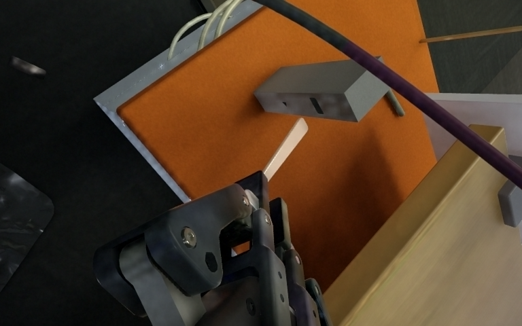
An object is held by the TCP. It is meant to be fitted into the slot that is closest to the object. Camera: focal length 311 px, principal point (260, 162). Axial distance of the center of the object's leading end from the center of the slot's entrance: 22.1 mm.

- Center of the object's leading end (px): (304, 122)
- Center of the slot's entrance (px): (316, 105)
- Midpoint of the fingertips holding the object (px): (257, 194)
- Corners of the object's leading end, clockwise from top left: (299, 117), (302, 116), (309, 128), (306, 128)
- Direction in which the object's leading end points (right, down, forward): [0.51, -0.67, 0.53]
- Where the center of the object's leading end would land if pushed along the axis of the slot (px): (323, 103)
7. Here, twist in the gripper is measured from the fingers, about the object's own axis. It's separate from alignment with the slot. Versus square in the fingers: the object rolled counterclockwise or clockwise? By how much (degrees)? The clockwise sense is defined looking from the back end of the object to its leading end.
Hard to tell from this view: probably between 17° clockwise and 13° counterclockwise. A closer look or another angle would help.
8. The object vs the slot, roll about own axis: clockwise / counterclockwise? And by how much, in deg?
Unclear from this view: probably between 20° clockwise and 10° counterclockwise. A closer look or another angle would help.
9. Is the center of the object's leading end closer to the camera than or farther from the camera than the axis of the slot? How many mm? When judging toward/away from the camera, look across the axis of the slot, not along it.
Closer, 10.2 mm
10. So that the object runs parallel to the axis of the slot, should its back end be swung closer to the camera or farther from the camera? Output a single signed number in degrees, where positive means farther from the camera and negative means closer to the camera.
18
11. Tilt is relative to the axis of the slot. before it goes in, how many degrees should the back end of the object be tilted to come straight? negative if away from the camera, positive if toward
-18°
